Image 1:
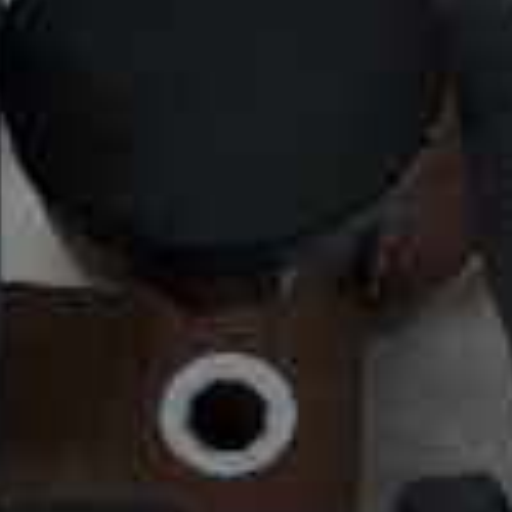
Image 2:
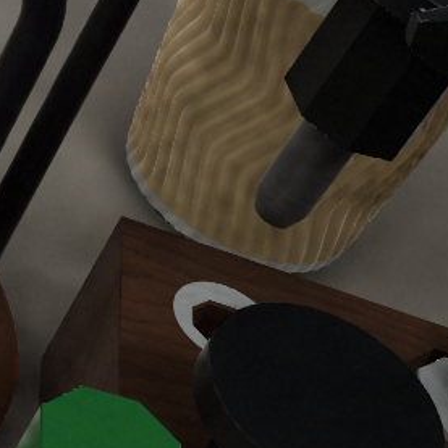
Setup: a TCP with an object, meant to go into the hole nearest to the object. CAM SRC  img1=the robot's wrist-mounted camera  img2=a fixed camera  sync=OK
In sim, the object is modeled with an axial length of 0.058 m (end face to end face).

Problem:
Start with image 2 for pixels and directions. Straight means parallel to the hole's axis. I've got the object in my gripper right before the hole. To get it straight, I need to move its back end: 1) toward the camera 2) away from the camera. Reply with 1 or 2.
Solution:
1

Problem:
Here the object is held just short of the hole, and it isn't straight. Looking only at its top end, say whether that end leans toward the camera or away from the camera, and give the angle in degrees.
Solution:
Away from the camera, 3°

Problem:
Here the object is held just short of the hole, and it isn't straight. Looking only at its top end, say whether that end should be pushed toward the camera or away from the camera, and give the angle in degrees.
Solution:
Toward the camera, 3°

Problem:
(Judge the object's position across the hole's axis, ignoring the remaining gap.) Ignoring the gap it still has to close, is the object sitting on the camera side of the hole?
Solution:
Yes

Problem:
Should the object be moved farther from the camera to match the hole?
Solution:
Yes

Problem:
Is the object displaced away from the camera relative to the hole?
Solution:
No

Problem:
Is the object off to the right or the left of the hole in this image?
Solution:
The left

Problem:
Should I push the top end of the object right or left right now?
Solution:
Left

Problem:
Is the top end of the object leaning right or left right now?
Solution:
Right

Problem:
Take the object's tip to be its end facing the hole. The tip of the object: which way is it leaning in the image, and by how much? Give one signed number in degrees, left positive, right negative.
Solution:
4°
